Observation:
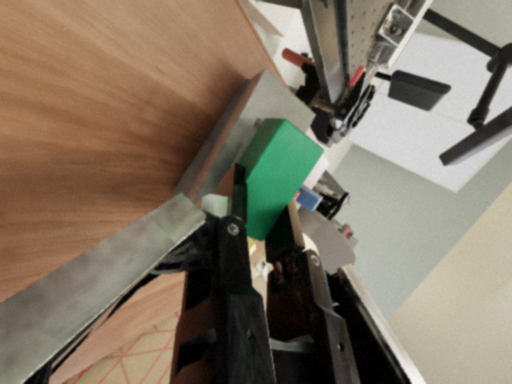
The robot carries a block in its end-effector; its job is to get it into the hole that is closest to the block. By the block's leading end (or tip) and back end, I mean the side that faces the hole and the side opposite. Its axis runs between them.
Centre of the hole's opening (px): (253, 170)
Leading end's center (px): (256, 172)
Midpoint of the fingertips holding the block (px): (255, 188)
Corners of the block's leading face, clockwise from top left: (264, 116), (299, 143), (250, 218), (213, 201)
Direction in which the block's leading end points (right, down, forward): [-0.27, -0.35, 0.89]
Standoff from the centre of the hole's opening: 0.74 cm
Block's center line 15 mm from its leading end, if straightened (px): (267, 176)
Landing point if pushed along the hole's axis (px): (252, 170)
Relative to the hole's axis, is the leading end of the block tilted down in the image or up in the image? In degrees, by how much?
8 degrees up
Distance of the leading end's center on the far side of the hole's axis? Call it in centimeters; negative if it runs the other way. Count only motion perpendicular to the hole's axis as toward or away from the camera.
-0.02
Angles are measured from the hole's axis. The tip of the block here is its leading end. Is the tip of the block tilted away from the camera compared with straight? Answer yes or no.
yes
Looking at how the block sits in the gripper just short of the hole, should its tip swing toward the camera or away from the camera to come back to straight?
Its tip should swing 3° toward the camera.
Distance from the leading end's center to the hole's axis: 0.02 cm
